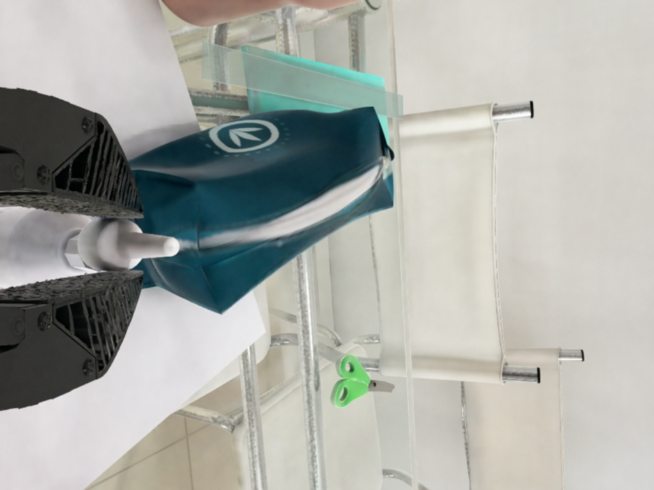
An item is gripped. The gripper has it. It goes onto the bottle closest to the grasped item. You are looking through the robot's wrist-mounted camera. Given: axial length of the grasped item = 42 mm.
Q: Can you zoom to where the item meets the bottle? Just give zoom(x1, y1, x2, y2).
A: zoom(10, 140, 160, 290)
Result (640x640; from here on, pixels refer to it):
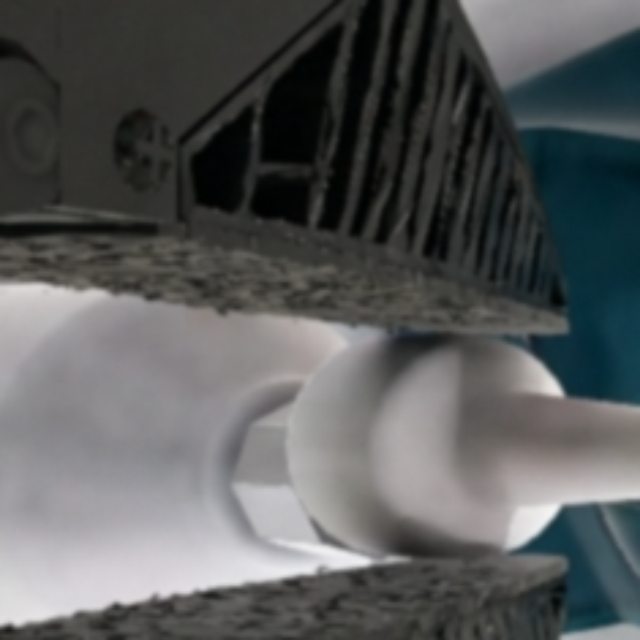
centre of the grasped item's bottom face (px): x=390, y=445
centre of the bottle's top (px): x=374, y=479
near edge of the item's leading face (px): x=280, y=438
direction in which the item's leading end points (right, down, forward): [-0.80, -0.02, 0.60]
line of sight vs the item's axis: 30°
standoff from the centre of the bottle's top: 7.6 mm
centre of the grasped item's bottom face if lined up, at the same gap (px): x=419, y=482
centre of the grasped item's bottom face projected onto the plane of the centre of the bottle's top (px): x=345, y=443

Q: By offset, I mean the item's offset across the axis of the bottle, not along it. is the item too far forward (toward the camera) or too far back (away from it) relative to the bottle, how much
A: too far forward, 2.9 mm

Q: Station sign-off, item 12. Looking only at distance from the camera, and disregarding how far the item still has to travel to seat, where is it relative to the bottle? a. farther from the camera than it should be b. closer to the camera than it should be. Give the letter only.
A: b
